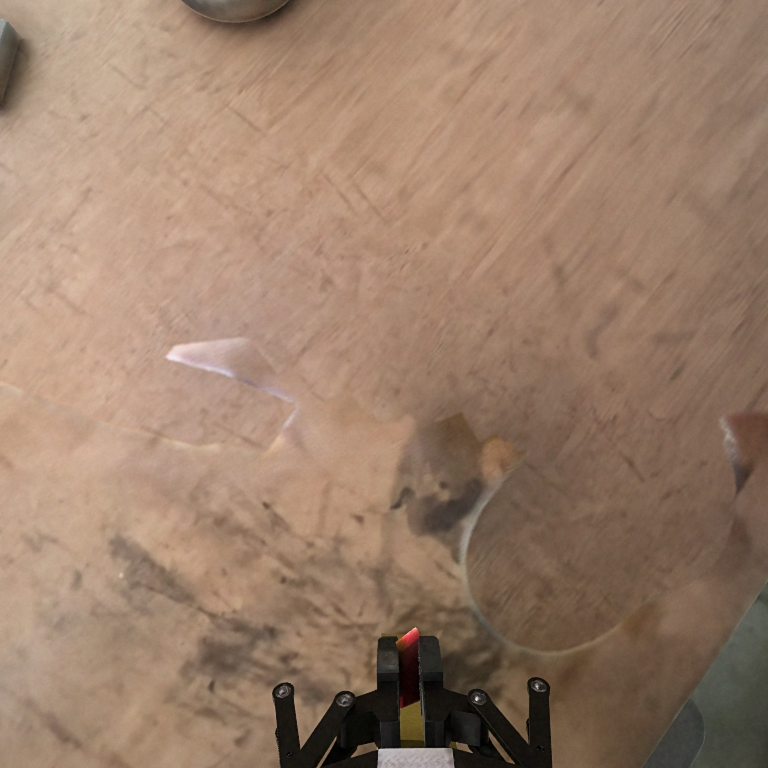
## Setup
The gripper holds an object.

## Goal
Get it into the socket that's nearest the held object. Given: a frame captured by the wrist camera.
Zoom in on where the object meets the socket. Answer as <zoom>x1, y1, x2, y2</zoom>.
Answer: <zoom>300, 538, 530, 768</zoom>
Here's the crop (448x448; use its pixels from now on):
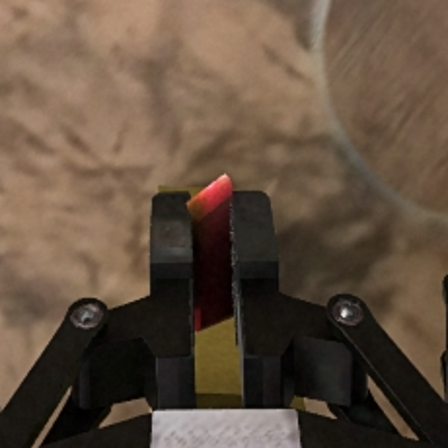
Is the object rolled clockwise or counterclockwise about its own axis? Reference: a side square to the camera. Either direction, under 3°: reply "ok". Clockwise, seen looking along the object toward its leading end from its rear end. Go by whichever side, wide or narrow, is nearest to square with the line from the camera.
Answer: counterclockwise
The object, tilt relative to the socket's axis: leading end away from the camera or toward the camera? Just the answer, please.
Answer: away
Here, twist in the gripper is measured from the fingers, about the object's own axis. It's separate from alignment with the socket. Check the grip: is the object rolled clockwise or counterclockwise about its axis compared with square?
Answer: counterclockwise
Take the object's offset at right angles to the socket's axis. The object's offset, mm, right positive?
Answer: -3 mm
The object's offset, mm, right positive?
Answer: -3 mm
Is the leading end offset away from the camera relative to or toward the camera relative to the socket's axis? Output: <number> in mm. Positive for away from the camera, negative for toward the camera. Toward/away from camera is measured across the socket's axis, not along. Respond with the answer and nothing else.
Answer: 0
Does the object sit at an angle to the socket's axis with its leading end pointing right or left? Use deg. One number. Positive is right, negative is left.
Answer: 4
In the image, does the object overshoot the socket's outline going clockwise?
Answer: No.
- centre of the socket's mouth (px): [223, 410]
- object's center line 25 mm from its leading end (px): [208, 195]
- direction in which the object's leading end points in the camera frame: [0.03, 1.00, 0.01]
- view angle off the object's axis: 54°
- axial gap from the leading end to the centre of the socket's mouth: 16 mm
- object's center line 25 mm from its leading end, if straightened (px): [217, 187]
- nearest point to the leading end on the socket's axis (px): [226, 322]
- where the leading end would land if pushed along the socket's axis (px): [208, 410]
